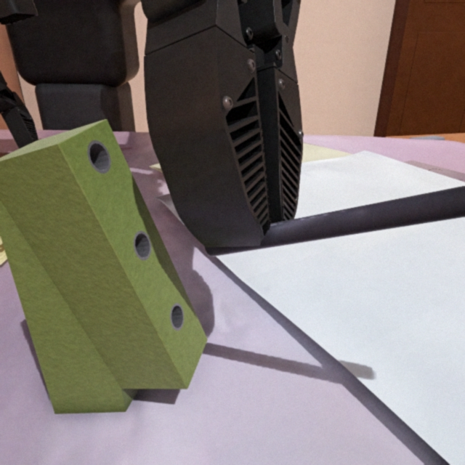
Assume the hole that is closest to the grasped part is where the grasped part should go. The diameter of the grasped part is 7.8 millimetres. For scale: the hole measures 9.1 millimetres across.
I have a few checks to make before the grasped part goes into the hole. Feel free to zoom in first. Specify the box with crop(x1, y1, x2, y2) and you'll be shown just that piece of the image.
crop(90, 110, 330, 350)
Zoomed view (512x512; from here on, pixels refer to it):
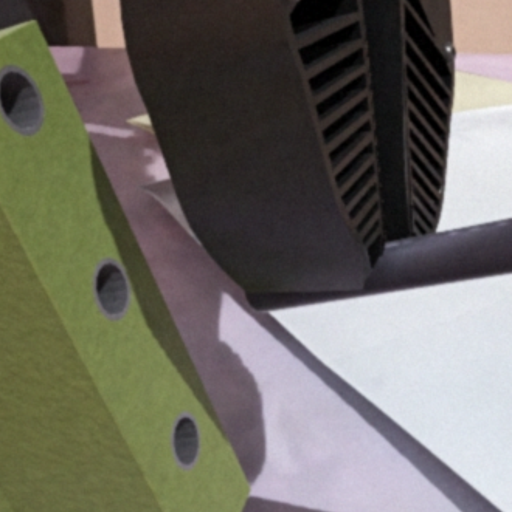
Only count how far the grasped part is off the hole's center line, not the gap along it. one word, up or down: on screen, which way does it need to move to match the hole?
up
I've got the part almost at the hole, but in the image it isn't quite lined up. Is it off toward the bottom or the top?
bottom
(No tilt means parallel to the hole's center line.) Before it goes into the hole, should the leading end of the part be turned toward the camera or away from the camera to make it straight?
toward
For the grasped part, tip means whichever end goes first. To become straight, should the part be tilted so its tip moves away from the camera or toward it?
It should be tilted so its tip moves toward the camera.
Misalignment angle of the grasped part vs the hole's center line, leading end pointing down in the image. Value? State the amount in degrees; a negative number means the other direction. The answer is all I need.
2
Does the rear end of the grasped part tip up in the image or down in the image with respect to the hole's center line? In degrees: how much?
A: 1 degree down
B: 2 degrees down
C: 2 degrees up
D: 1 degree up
C
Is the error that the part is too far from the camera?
Yes
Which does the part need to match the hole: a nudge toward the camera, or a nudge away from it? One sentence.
It needs a nudge toward the camera.
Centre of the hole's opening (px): (112, 289)
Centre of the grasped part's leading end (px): (255, 290)
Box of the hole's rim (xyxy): [96, 263, 127, 314]
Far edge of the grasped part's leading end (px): (268, 288)
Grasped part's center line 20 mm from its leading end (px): (353, 273)
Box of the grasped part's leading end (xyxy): [241, 268, 268, 313]
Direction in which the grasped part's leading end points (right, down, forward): [-0.83, 0.16, 0.54]
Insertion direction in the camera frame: [-0.92, 0.14, 0.36]
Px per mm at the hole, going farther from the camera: 3.3
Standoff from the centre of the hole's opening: 24 mm
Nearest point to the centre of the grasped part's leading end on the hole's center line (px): (232, 270)
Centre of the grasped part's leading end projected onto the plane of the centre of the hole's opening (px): (138, 307)
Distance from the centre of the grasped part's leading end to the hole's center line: 9 mm
